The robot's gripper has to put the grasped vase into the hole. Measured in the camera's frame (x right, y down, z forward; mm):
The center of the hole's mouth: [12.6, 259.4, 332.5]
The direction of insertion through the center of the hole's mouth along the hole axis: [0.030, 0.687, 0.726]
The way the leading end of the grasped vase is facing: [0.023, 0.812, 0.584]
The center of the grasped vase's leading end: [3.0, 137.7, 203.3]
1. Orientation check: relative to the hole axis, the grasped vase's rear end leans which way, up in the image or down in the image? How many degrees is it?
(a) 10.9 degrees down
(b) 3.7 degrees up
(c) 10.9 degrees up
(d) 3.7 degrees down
c
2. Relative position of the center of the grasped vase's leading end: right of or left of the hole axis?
Left
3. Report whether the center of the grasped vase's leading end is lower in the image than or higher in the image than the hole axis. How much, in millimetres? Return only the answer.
0 mm
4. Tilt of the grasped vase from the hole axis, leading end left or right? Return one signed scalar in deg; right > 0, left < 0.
-0.3
